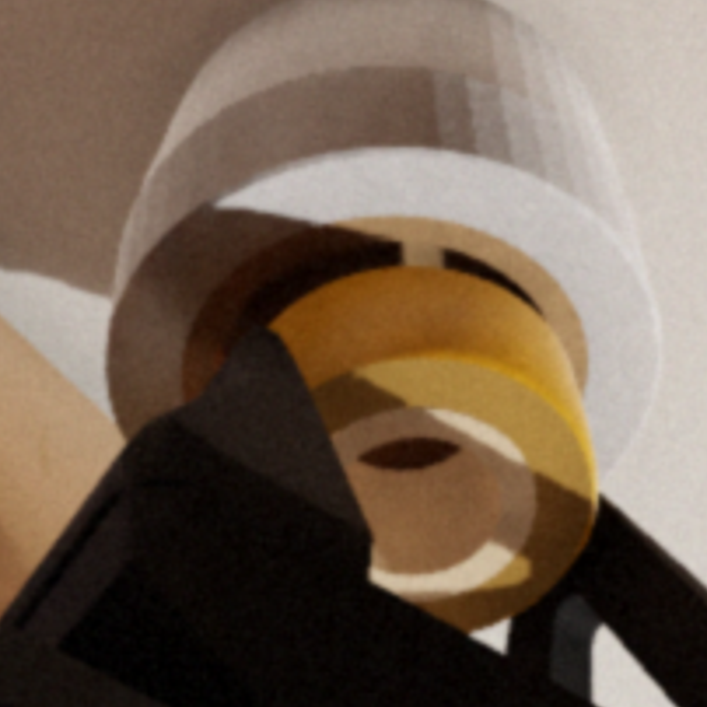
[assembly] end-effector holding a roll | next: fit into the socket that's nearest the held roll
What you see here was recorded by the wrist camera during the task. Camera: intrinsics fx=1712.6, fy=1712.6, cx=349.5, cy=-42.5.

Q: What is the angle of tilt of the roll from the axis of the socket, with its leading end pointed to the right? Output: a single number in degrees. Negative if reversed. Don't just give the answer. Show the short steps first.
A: Leading end at (404, 406)
10 mm back along its center line: (410, 459)
If it were straight, that would be at (409, 466)
The difference has a component of 1.2 px to the right
At about 8.33 px/mm, that's 1.2 / 8.33 = 0.1 mm
Its back end leans asin(0.1 / 10) = 1° that way, so its leading end points to the left
Answer: -1

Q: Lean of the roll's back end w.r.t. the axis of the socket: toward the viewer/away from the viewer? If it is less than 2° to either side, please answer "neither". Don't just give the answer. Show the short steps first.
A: If it were straight, the roll would be seen about 44° from end-on
It's seen about 38° from end-on
Its back end leans 44 - 38 = 6° toward the viewer, so its leading end points away from the viewer
Answer: toward
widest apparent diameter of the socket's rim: 344 px
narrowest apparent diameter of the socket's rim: 257 px
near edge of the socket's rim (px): (374, 241)
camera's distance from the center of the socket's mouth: 22.6 cm
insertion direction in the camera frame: [-0.03, -0.49, 0.87]
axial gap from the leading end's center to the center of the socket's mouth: 5.5 mm
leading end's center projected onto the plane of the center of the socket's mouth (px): (402, 376)
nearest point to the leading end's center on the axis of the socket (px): (387, 408)
